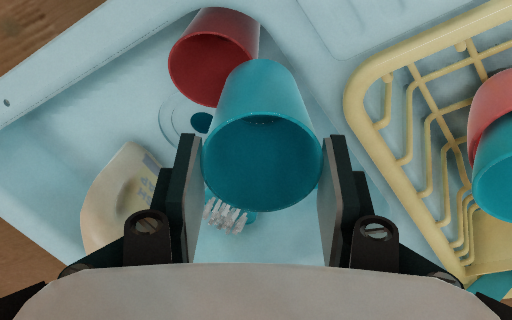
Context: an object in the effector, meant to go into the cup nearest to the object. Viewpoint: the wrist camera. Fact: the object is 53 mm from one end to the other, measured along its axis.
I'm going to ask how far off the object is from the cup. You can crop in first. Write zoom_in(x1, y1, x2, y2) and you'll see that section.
zoom_in(150, 0, 460, 310)
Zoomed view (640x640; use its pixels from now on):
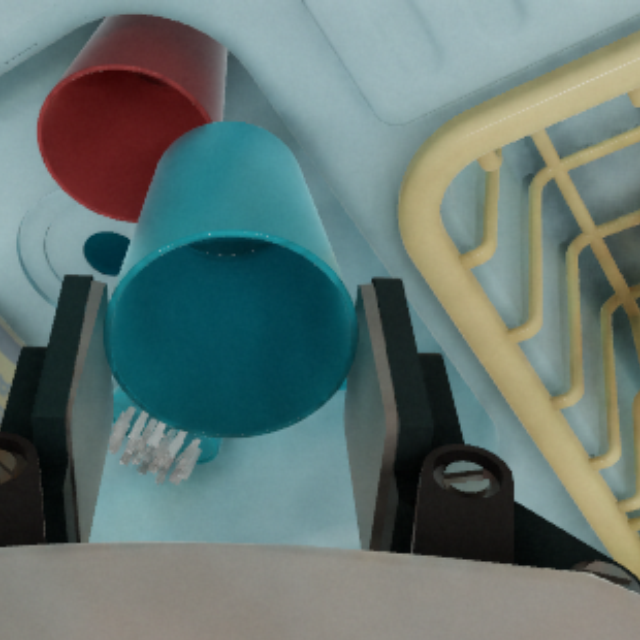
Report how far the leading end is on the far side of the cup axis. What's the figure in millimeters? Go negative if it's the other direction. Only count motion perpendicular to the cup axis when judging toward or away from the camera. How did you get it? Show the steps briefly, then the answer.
Leading end at [227, 191], cup at [127, 149]
Gap along the axis ≈ 18.2 mm
Pushed straight in, it lands at [239, 141]
Its miss has a component of 39.8 px nearer to the camera
Scale that way ≈ 3.77 px/mm
Offset = 39.8 / 3.77 = 10.6 mm
Answer: -10.6
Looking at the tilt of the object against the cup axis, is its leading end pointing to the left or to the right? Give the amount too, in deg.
5 deg left
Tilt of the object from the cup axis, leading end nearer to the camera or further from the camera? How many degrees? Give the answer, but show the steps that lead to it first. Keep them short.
If it were straight, the object would be seen about 37° from end-on
It's seen about 27° from end-on
Its rear end leans 37 - 27 = 10° nearer to the camera, so its leading end points further from the camera
Answer: 10 deg further
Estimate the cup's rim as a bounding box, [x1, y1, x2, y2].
[41, 70, 214, 219]
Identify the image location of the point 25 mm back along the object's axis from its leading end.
[229, 253]
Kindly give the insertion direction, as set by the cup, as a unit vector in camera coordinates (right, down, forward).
[0.14, -0.68, 0.72]
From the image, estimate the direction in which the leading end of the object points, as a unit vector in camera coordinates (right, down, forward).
[0.00, -0.57, 0.82]
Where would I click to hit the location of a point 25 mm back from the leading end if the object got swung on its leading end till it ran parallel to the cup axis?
[210, 269]
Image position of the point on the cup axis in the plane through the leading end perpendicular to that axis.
[110, 197]
